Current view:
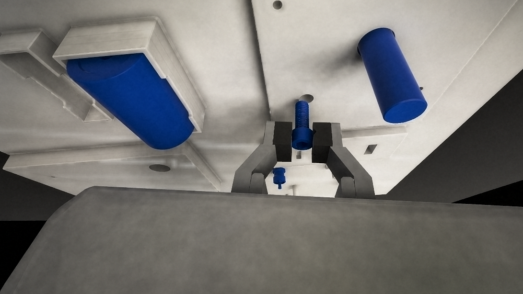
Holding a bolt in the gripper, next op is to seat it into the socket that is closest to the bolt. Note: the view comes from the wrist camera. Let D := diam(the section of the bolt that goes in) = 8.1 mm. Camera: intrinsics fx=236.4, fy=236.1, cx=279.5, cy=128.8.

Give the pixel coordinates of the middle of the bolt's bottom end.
(302, 104)
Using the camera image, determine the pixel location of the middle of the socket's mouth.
(306, 99)
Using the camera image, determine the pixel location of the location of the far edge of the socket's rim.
(306, 103)
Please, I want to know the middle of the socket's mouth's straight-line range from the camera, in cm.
14.8 cm
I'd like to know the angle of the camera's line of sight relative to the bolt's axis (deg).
51.1°
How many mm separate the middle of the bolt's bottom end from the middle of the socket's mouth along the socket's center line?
3.6 mm
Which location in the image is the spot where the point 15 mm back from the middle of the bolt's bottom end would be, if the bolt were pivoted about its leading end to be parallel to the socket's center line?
(304, 125)
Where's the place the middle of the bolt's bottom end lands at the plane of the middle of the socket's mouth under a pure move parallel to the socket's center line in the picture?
(301, 100)
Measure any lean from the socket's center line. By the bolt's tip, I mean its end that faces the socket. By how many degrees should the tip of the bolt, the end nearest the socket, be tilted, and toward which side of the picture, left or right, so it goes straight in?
5.8° to the left
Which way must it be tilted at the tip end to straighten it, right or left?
left
